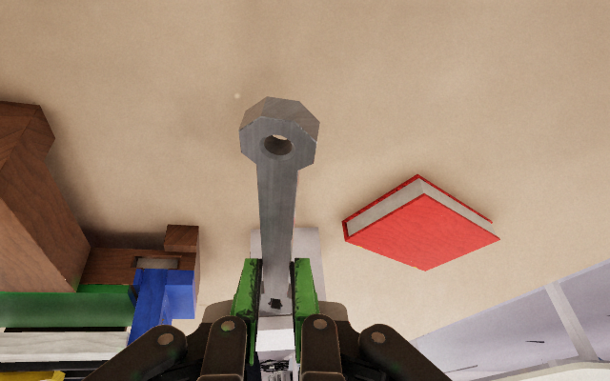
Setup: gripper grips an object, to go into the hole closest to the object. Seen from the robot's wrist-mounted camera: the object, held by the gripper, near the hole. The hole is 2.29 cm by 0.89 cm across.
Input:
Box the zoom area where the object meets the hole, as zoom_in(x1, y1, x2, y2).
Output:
zoom_in(220, 250, 340, 370)
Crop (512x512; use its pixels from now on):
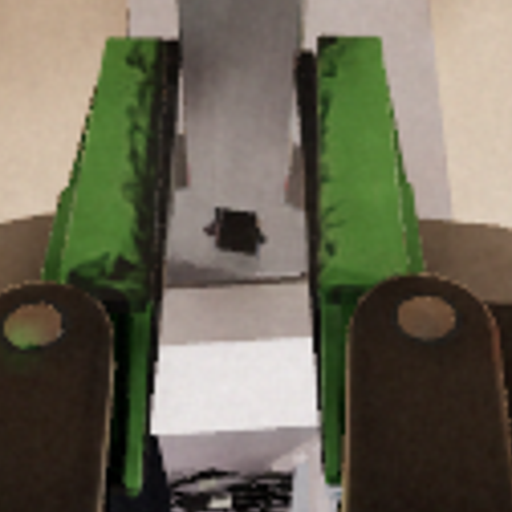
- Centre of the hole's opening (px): [232, 250]
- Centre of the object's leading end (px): [240, 240]
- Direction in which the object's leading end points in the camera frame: [-0.07, 0.59, 0.81]
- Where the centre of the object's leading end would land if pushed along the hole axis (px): [241, 290]
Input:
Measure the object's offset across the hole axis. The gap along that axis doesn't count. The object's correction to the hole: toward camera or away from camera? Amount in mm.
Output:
Away from camera, 6.2 mm.
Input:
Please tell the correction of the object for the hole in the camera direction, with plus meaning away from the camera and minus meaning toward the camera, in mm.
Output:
+6.2 mm
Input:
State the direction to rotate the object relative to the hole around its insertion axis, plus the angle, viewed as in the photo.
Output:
counterclockwise, 12°
